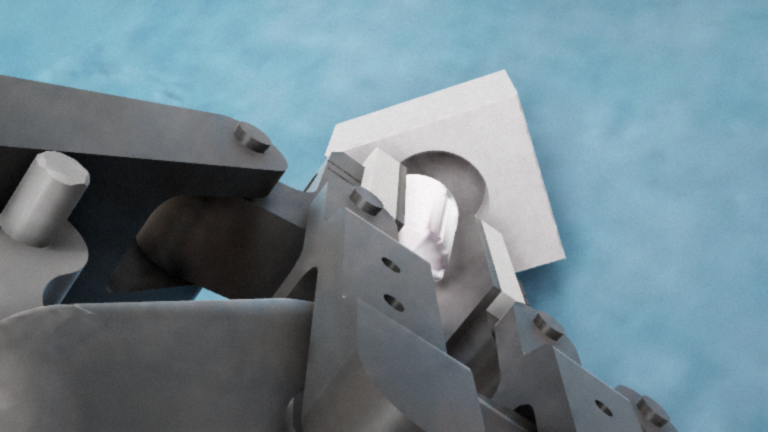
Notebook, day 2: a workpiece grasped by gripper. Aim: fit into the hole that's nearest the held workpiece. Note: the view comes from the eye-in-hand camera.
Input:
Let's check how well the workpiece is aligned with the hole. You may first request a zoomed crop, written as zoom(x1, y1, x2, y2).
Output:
zoom(270, 20, 550, 300)
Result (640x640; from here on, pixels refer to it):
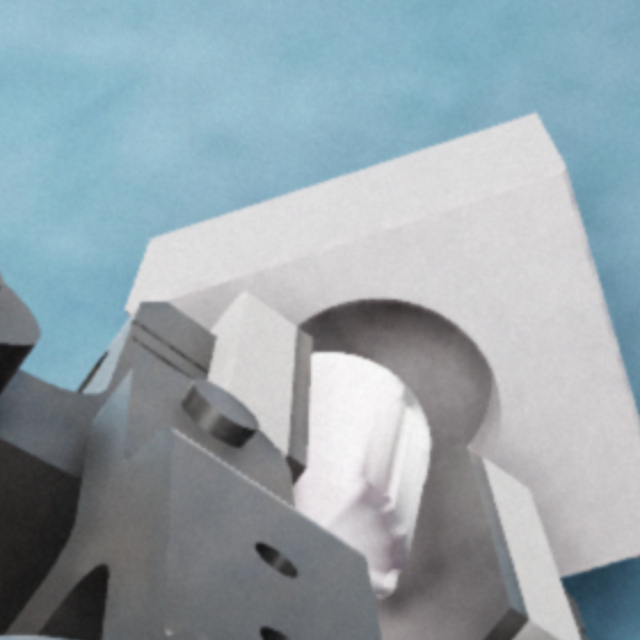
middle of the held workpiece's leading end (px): (332, 440)
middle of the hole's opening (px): (376, 418)
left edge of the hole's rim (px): (252, 422)
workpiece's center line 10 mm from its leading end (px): (319, 498)
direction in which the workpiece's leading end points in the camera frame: [0.13, -0.48, 0.87]
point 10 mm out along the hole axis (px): (379, 456)
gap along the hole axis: 5.2 mm
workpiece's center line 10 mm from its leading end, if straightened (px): (332, 481)
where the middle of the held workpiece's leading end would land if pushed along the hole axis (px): (332, 421)
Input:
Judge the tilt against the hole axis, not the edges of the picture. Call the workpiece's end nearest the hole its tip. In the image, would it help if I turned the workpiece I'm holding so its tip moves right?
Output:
No
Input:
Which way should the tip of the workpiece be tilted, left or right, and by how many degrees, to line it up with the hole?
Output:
Left, 6 degrees
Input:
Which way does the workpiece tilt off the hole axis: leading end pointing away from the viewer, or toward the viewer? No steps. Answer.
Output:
toward
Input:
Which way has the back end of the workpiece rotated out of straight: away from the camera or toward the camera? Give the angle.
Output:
Away from the camera, 9°
